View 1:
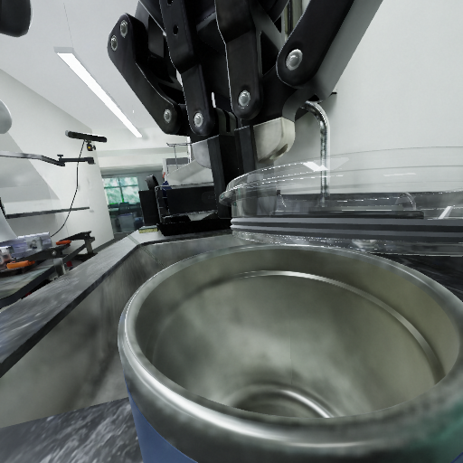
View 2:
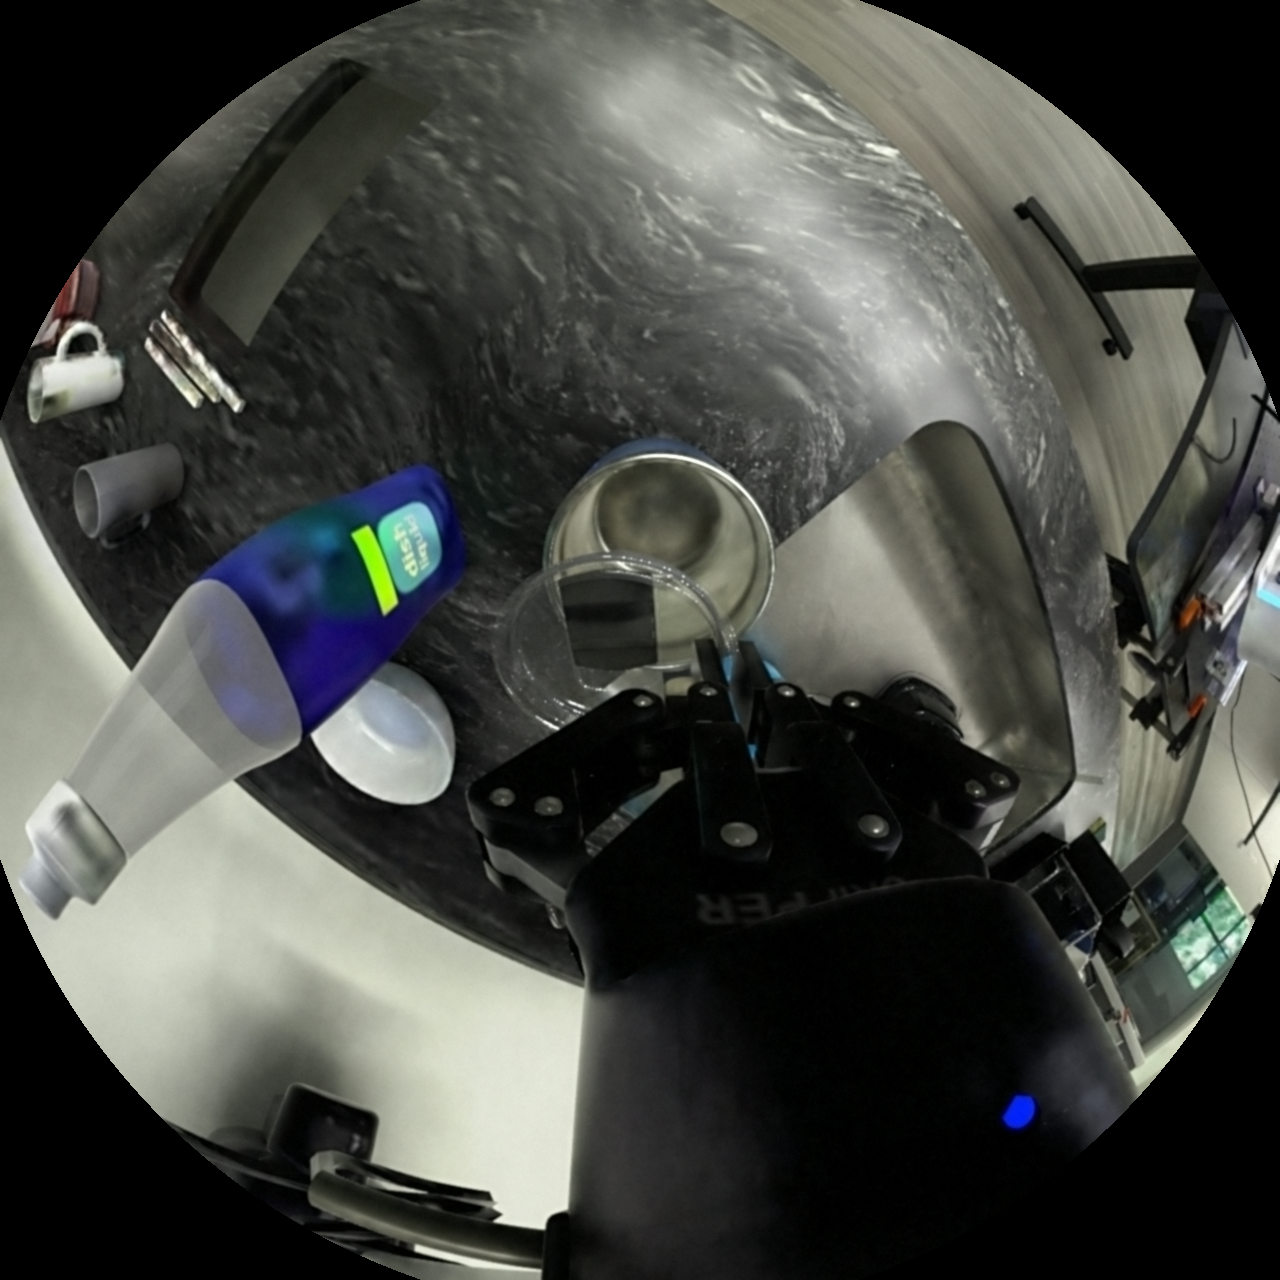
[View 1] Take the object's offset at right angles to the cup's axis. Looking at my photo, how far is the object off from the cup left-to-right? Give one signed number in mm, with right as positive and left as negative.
+22 mm

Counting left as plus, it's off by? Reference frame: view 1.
-22 mm

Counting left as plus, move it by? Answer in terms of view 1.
22 mm

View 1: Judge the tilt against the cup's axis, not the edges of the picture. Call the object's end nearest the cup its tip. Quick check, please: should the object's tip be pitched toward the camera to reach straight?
No

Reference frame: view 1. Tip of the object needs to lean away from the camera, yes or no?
Yes

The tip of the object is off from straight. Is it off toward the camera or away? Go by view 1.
toward

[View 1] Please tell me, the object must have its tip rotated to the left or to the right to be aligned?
To the right.

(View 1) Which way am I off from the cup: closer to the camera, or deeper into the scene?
Deeper into the scene.

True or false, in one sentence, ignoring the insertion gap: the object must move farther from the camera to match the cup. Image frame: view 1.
False, it must not move farther from the camera.

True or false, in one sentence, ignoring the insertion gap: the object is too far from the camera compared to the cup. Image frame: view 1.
True, it is too far from the camera.
